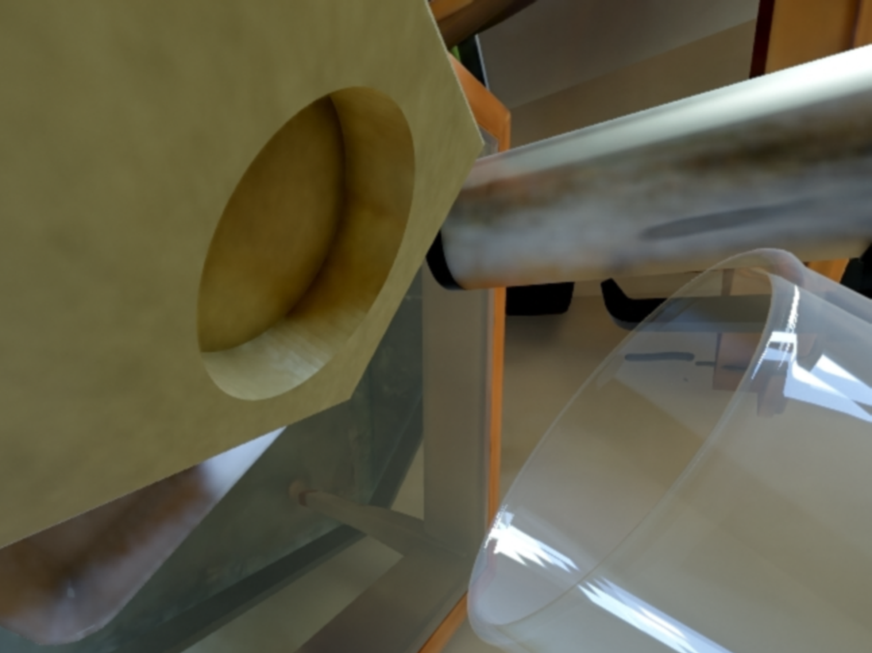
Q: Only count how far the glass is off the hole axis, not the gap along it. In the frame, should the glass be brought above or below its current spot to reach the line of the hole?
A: Above
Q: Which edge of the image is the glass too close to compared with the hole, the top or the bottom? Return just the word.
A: bottom
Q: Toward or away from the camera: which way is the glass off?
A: Toward the camera
